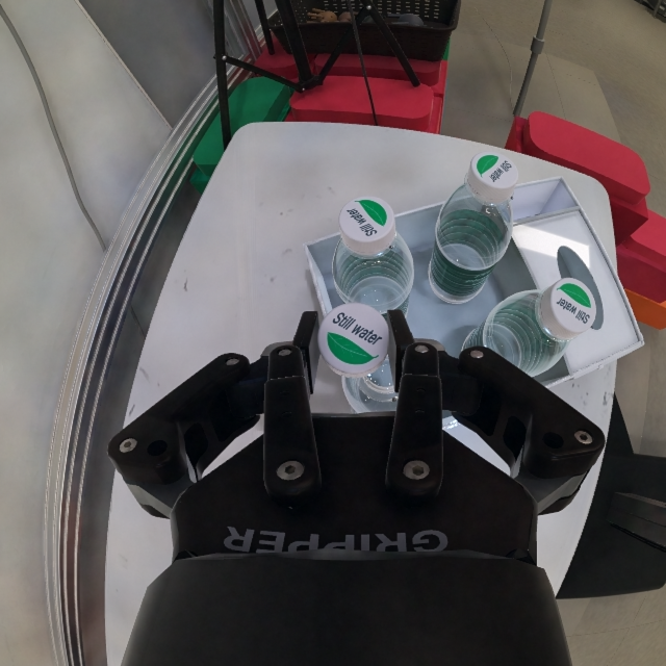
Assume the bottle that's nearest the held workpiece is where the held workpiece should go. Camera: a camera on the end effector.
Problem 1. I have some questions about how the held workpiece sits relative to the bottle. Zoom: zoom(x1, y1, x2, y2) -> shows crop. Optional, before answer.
zoom(290, 270, 460, 440)
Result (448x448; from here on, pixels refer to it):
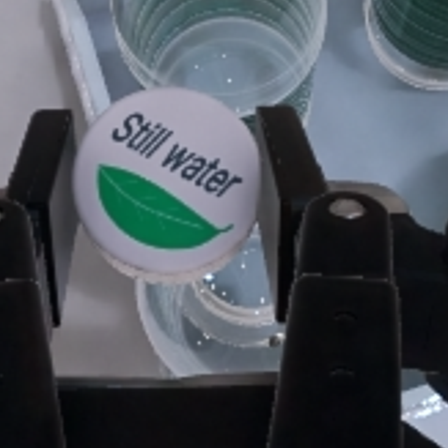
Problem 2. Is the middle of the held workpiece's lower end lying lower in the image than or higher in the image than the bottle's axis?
Higher
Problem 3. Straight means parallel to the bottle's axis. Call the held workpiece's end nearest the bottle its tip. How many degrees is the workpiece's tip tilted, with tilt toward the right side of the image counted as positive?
-5°
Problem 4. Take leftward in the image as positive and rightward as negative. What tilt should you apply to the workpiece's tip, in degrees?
-5°
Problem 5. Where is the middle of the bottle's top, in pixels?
(251, 249)
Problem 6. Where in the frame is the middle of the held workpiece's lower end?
(168, 194)
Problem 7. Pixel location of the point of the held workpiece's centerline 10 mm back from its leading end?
(168, 183)
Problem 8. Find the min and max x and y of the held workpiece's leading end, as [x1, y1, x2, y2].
[78, 106, 259, 284]
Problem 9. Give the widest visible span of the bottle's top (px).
140 px
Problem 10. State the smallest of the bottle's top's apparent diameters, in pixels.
136 px
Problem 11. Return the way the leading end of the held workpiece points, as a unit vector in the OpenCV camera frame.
[0.07, 0.21, 0.98]
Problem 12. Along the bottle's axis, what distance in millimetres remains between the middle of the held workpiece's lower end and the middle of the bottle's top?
Hard to tell when looking along the axis: about 2 to 19 mm. A side view would settle it.
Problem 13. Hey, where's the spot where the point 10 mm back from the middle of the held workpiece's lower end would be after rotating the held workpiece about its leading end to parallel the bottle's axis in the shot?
(162, 182)
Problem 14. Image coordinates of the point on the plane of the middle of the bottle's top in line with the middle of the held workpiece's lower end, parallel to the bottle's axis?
(172, 200)
